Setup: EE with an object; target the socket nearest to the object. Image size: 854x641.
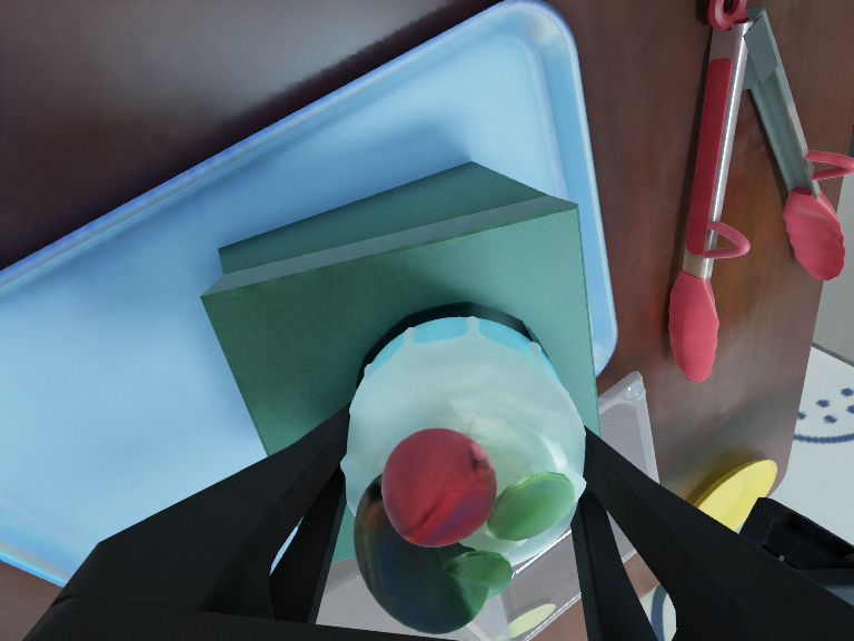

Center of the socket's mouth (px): [455, 398]
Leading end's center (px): [460, 413]
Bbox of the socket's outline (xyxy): [352, 303, 552, 480]
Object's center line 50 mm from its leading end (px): [462, 527]
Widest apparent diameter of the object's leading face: 205 px
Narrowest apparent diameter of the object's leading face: 179 px
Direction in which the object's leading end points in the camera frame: [0.06, -0.33, 0.94]
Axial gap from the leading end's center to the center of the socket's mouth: 8.8 mm
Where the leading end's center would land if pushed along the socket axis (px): [455, 399]
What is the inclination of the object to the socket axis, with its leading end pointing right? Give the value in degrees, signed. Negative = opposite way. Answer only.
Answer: +9
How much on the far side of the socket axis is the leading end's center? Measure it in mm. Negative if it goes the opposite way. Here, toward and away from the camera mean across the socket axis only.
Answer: +0.5
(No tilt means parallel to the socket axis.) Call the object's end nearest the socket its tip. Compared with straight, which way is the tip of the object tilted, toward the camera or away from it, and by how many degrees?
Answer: Away from the camera, 4°
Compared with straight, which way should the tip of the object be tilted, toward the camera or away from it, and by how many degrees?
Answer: Toward the camera, 4°
